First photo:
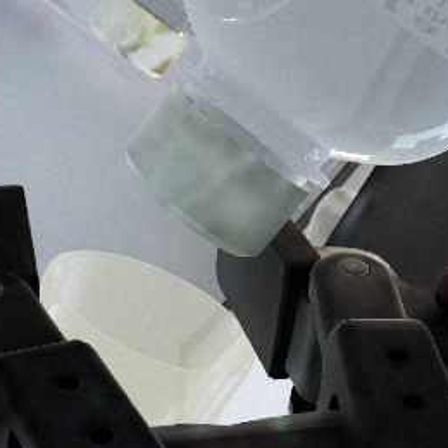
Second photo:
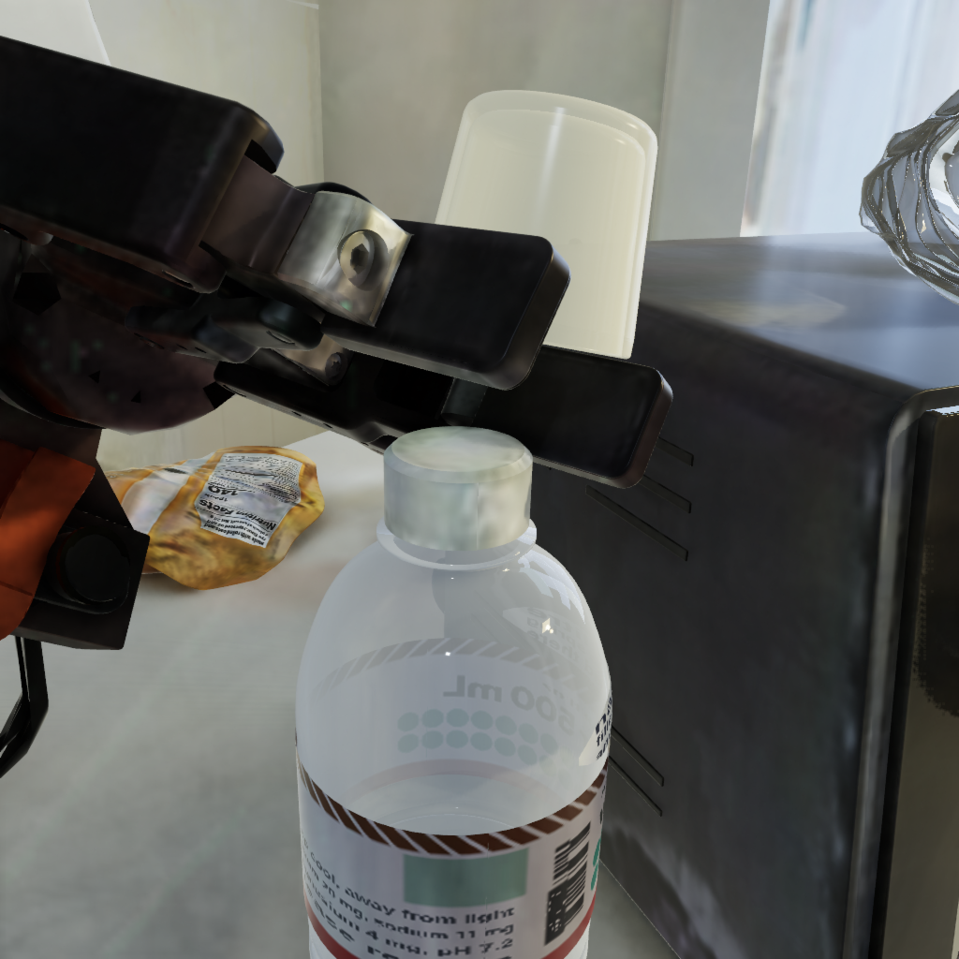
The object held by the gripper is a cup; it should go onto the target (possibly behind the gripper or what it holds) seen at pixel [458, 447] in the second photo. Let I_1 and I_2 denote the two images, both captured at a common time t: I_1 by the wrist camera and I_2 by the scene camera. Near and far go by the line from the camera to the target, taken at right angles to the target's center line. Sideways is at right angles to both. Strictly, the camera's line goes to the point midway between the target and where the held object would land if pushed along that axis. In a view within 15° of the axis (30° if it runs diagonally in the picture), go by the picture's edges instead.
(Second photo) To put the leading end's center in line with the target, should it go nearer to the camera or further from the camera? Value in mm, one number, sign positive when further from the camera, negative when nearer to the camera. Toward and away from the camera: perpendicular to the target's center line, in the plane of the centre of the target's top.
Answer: -4.5
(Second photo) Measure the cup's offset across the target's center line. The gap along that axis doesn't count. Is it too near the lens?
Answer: No
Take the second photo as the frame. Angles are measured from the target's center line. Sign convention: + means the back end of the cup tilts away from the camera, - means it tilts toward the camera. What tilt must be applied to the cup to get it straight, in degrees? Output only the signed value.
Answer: -12
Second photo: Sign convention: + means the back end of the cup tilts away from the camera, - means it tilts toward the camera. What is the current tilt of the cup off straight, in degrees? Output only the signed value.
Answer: +12
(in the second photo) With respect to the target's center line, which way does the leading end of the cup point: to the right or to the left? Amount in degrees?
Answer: 9° left
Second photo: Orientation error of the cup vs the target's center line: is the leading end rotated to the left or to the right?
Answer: Left
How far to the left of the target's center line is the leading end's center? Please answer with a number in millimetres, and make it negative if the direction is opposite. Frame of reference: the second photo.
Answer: -10.5
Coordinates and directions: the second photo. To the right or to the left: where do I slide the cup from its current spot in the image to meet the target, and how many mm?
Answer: To the left, 10.5 mm
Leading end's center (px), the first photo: [153, 308]
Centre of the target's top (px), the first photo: [187, 206]
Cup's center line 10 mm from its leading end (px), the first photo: [130, 355]
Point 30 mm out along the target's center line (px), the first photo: [72, 342]
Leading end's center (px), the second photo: [520, 339]
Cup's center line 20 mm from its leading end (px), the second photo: [542, 225]
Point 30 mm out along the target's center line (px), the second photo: [461, 280]
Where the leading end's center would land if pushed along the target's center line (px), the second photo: [515, 441]
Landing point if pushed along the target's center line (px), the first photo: [225, 223]
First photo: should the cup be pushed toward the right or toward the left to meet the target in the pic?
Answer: toward the left
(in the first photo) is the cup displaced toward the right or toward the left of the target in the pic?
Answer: toward the right
